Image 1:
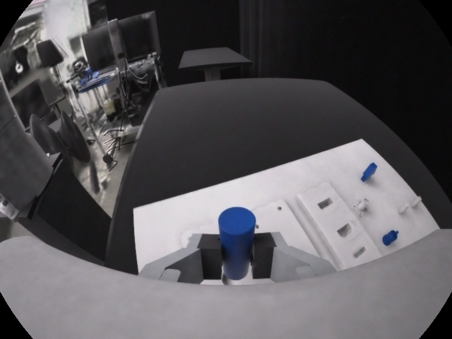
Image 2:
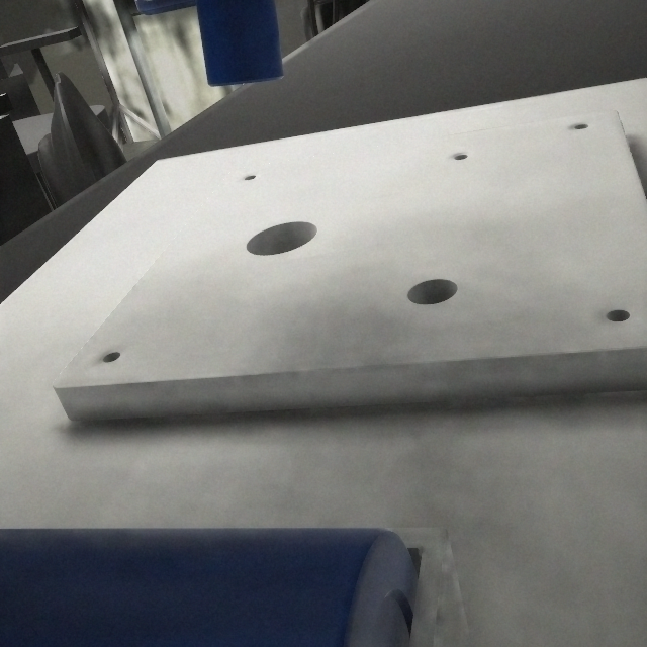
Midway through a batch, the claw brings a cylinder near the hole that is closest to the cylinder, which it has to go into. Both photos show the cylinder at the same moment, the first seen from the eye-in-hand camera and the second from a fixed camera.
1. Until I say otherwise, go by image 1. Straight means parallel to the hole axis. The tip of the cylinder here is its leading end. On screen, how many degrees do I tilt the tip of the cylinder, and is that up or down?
13°, up
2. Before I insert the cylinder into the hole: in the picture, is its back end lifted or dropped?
Lifted
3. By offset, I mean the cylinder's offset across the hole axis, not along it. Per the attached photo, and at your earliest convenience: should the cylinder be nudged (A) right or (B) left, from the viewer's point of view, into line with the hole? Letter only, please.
B
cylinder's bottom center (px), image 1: (235, 269)
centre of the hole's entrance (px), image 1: (232, 278)
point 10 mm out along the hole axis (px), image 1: (232, 276)
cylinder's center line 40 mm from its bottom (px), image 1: (236, 232)
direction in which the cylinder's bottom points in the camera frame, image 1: [0.03, 0.84, 0.54]
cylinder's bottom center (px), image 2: (246, 82)
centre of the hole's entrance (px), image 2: (281, 237)
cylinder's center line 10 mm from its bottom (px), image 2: (239, 30)
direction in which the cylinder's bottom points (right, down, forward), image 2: [0.10, 0.94, 0.33]
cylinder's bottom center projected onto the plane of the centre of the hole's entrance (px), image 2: (290, 238)
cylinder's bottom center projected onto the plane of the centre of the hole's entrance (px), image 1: (235, 278)
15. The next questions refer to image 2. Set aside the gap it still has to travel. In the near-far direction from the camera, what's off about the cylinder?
It's too near the camera.
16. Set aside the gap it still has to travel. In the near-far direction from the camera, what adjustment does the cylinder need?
Move it farther from the camera.
